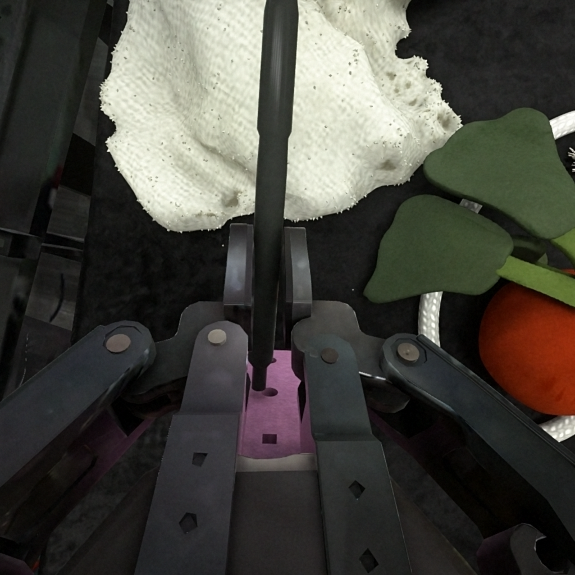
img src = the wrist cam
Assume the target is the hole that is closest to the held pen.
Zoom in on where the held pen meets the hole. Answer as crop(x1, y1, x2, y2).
crop(200, 300, 320, 420)
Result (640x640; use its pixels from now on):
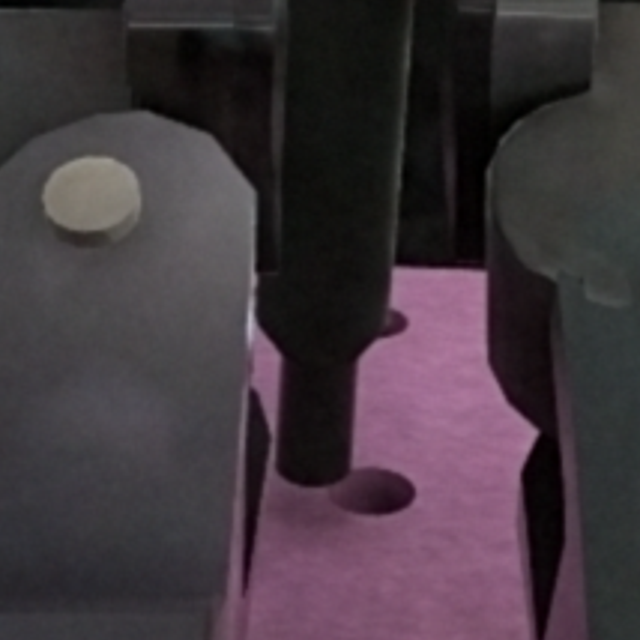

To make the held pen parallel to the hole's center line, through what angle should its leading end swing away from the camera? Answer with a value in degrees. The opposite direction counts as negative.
-5

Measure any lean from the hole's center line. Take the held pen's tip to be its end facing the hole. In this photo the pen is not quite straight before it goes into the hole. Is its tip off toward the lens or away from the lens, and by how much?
Away from the lens, 5°

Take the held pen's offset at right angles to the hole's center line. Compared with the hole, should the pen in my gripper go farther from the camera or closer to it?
It should go farther from the camera.

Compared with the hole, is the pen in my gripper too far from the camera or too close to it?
It's too close to the camera.
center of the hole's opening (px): [371, 491]
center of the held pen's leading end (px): [312, 463]
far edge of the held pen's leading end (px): [314, 439]
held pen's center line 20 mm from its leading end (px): [327, 232]
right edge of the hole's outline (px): [416, 493]
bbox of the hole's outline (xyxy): [327, 467, 416, 515]
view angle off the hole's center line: 59 degrees
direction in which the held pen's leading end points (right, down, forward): [-0.08, 0.93, 0.35]
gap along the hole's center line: 4 mm
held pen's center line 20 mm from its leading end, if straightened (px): [325, 221]
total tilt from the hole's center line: 5 degrees
